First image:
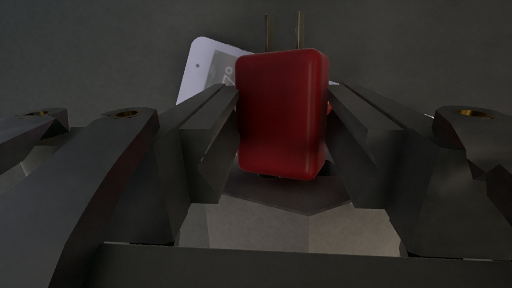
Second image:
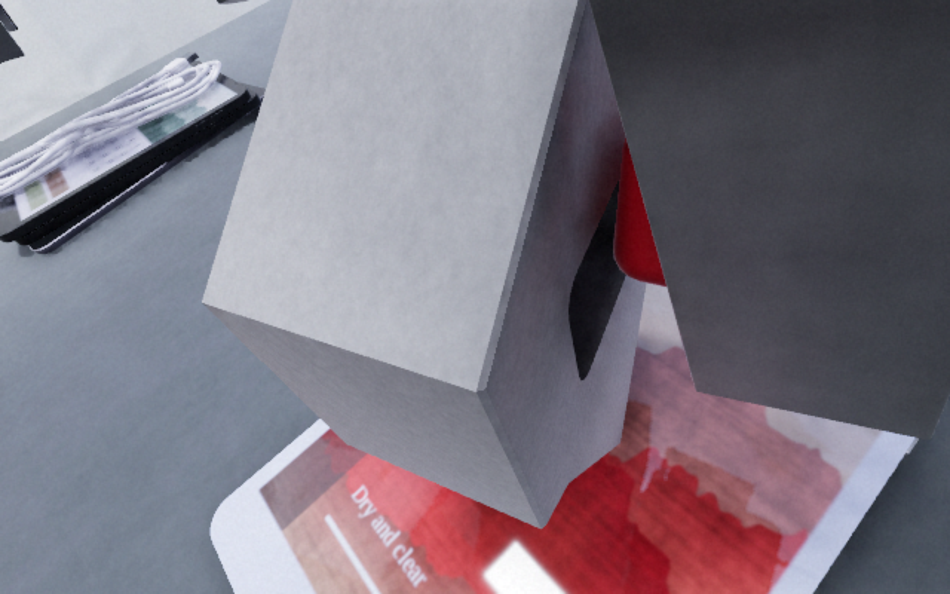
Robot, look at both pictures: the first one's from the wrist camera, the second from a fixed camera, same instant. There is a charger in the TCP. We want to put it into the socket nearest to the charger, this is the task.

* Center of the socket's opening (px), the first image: [295, 167]
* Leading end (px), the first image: [281, 170]
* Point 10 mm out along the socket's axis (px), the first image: [295, 148]
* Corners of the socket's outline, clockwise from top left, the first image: [259, 161], [329, 158], [342, 175], [255, 178]
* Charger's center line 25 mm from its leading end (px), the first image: [280, 114]
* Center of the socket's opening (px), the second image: [611, 261]
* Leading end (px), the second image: [643, 173]
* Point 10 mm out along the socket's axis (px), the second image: [671, 272]
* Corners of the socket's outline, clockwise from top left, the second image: [641, 130], [639, 239], [580, 393], [565, 297]
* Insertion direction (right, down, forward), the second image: [-0.87, -0.20, 0.45]
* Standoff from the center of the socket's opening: 3.5 mm
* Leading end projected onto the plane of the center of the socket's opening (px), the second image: [621, 171]
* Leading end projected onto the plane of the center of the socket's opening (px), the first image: [281, 177]
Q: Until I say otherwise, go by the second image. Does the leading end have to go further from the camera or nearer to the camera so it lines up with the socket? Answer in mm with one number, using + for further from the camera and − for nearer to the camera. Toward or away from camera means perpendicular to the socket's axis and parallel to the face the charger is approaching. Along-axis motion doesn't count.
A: 3.7
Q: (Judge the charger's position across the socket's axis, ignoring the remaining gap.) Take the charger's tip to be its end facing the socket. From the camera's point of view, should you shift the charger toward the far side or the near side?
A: The far side
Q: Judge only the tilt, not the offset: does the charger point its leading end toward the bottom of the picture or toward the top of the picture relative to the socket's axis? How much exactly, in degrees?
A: 1° up
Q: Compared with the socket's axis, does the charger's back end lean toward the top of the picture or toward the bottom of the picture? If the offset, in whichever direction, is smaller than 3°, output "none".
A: none
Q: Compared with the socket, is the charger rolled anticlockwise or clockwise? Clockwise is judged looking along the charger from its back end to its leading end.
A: Clockwise
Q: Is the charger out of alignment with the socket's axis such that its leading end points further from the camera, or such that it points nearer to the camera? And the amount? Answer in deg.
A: 1° further
